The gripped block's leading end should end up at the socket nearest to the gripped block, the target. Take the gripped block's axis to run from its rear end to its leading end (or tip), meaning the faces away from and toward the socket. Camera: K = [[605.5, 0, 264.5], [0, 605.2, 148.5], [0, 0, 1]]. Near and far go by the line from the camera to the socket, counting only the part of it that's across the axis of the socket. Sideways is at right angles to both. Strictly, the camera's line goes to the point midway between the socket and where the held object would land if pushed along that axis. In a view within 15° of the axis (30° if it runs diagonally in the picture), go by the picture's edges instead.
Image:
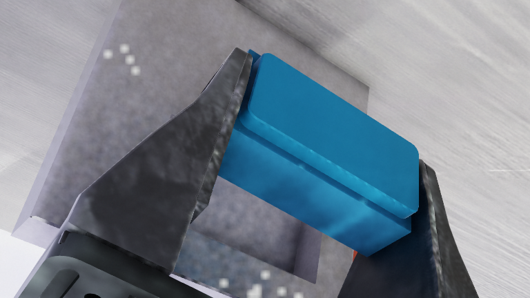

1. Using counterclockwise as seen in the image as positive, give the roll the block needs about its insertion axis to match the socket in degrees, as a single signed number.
5.6
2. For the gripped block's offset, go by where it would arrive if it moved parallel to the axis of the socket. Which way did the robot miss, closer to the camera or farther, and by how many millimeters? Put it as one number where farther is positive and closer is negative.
+2 mm
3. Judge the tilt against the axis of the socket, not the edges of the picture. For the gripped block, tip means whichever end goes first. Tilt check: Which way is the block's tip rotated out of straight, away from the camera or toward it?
The tip is rotated 3.7° toward the camera.
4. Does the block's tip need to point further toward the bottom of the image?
No
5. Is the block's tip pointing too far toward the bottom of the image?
Yes
